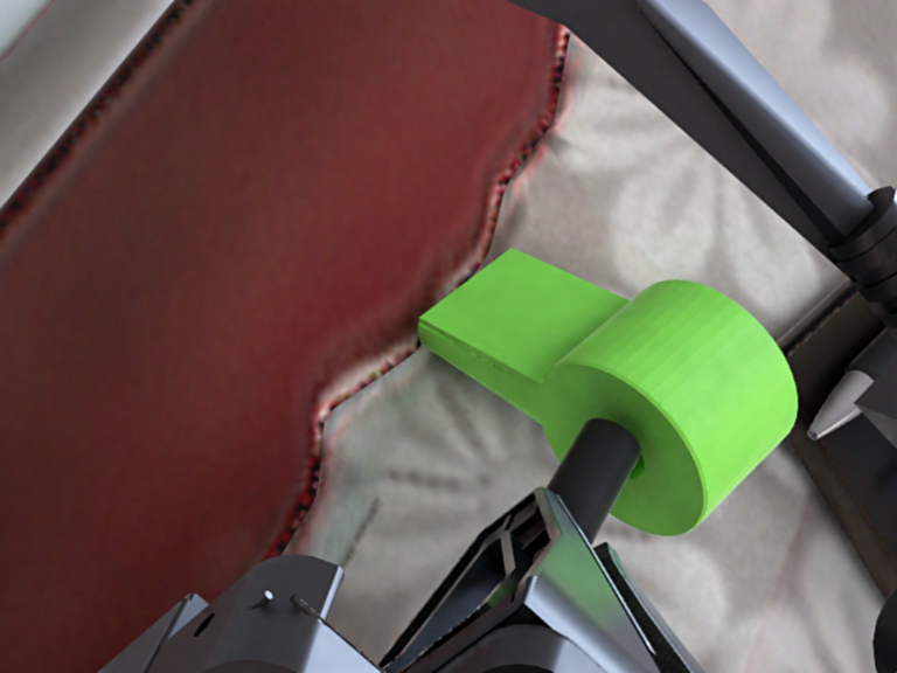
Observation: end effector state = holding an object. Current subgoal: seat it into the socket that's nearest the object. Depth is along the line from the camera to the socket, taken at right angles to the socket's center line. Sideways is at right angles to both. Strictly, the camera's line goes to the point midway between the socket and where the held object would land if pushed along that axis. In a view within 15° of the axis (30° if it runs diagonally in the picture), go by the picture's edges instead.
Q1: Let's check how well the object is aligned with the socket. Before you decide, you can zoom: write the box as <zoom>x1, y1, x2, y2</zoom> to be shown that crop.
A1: <zoom>490, 320, 700, 530</zoom>
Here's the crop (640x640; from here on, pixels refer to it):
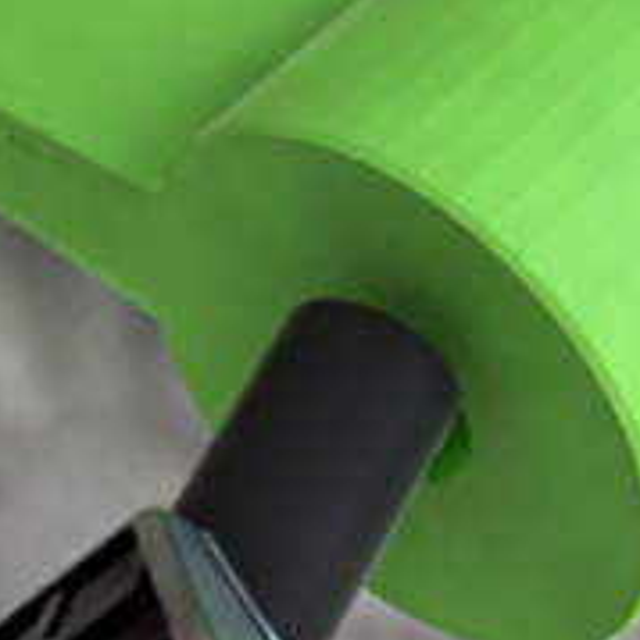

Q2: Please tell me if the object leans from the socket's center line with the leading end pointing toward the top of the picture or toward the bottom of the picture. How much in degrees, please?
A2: up, 15°

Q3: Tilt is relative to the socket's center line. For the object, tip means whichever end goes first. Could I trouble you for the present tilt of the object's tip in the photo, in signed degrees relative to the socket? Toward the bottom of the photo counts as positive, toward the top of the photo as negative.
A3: -15°

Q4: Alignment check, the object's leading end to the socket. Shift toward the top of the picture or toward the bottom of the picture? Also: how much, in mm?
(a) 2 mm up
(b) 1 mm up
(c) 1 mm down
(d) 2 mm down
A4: d

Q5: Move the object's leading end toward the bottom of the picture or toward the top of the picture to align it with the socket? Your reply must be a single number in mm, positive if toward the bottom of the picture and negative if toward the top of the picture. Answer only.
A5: +2

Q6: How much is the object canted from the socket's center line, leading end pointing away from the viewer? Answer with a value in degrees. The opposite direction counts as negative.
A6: +3

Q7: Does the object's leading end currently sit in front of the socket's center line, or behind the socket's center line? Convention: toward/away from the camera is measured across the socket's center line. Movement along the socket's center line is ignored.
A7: in front

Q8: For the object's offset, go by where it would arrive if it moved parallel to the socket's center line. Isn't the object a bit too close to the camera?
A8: Yes
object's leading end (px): (369, 367)
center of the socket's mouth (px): (388, 400)
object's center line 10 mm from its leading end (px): (288, 509)
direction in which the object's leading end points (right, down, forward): [0.47, -0.68, 0.56]
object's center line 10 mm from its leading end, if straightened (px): (245, 479)
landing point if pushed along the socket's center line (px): (402, 337)
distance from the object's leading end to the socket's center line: 6 mm
